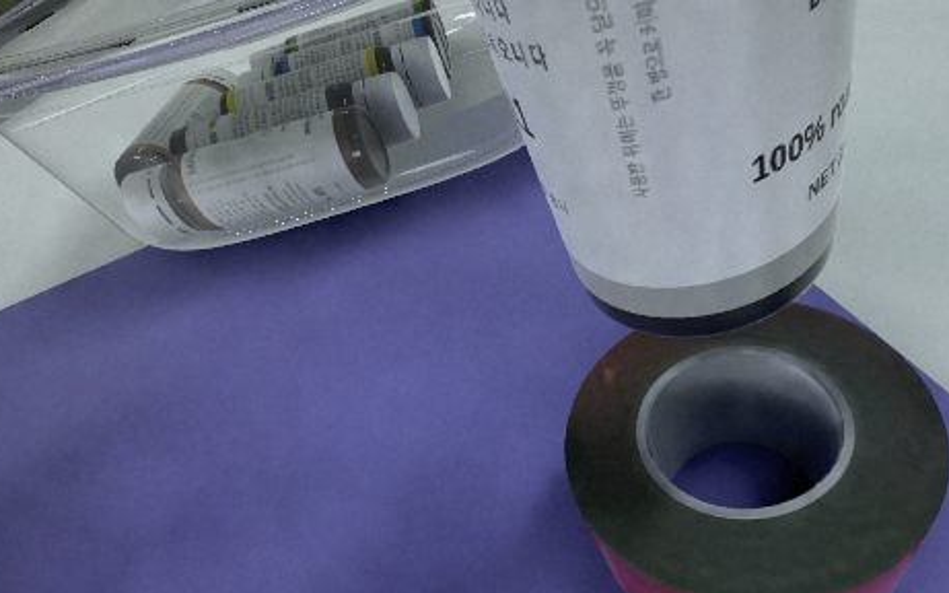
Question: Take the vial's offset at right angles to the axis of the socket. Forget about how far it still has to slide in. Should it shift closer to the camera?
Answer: No
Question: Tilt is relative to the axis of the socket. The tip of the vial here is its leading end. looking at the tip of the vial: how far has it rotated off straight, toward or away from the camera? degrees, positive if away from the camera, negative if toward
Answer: +2.0°
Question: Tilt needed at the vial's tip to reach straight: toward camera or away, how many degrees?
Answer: Toward, 2.0°
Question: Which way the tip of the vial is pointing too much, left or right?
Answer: It points too much to the right.
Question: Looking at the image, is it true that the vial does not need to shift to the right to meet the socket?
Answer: No
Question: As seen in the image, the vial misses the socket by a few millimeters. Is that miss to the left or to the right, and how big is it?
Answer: To the left, 4 mm
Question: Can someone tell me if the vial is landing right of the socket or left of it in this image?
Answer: It's landing left of it.
